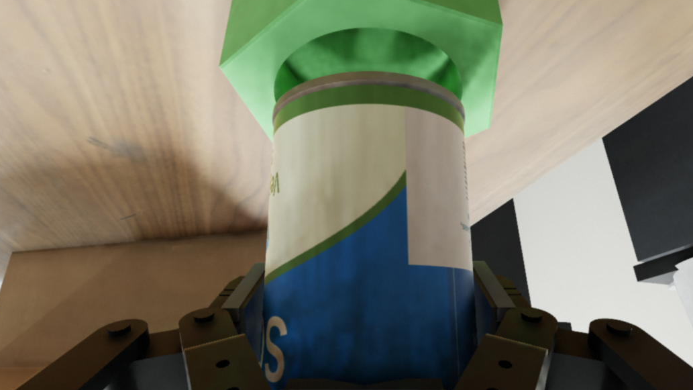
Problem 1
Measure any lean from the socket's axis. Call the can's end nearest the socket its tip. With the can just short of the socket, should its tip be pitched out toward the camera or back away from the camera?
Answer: Back away from the camera
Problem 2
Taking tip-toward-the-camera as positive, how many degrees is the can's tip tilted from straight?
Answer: 11 degrees
